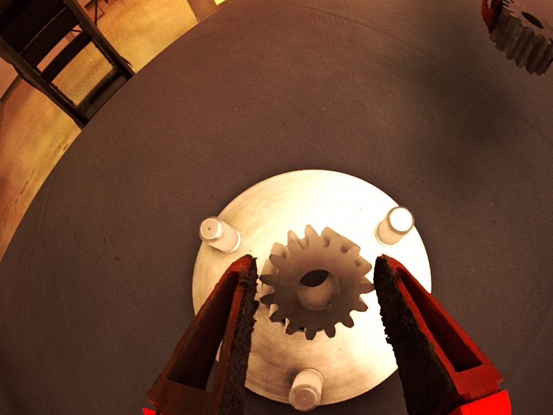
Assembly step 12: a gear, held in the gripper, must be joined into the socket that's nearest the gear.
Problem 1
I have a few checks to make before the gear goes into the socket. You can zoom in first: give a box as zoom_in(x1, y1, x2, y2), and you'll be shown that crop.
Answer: zoom_in(240, 160, 460, 380)
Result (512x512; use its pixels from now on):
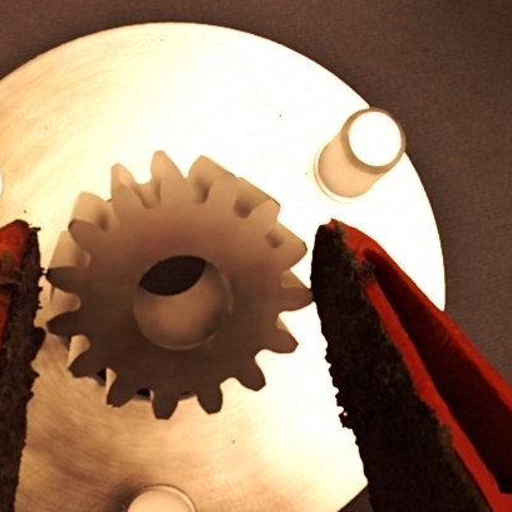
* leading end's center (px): (167, 258)
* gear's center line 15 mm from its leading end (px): (175, 282)
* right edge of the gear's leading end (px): (274, 249)
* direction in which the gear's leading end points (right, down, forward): [0.04, -0.03, 1.00]
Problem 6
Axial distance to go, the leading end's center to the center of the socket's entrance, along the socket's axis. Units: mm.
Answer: Can't tell exactly when looking along the axis: about 12 to 27 mm. A look from the side would help.
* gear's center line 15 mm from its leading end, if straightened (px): (163, 250)
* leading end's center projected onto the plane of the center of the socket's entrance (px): (173, 268)
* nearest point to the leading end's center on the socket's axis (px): (150, 289)
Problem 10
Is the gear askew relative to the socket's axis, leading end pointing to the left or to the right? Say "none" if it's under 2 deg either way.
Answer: left
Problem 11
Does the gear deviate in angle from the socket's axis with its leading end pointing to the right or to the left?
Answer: left
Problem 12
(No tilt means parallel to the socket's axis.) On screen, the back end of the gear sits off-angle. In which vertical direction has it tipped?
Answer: Down
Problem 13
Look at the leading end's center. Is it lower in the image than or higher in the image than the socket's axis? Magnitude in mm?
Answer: higher, 5.8 mm
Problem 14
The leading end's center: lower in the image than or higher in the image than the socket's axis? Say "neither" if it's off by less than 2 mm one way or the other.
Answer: higher
